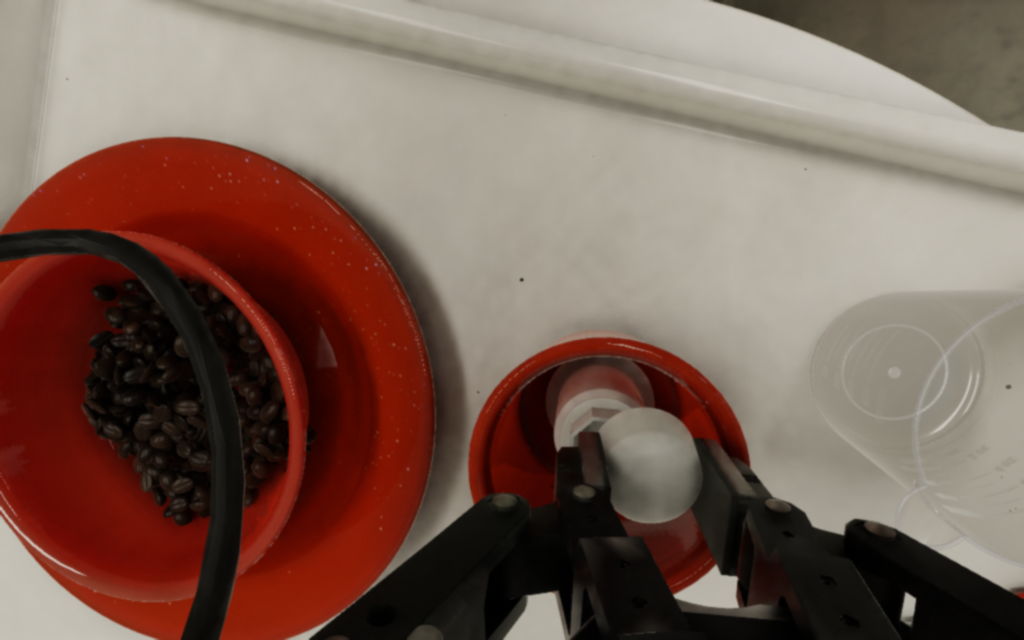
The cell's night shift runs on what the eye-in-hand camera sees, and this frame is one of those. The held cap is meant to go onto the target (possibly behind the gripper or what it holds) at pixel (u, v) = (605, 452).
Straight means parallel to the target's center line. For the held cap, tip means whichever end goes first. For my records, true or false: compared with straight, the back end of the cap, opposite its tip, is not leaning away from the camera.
False
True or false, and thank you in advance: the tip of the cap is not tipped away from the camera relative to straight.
True
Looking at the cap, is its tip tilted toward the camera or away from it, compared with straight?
toward
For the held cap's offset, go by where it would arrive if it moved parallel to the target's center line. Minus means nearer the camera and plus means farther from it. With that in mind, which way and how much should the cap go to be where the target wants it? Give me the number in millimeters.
+2.8 mm
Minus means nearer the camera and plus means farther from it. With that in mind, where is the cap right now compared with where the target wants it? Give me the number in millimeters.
-2.8 mm
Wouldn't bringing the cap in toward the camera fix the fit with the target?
No
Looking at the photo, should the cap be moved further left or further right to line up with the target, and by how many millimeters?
Further left, 11.9 mm
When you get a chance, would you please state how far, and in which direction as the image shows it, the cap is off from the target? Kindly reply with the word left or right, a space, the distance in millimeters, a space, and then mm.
right 11.9 mm
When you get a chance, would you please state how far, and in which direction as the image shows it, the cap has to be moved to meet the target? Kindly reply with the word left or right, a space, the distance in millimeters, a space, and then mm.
left 11.9 mm
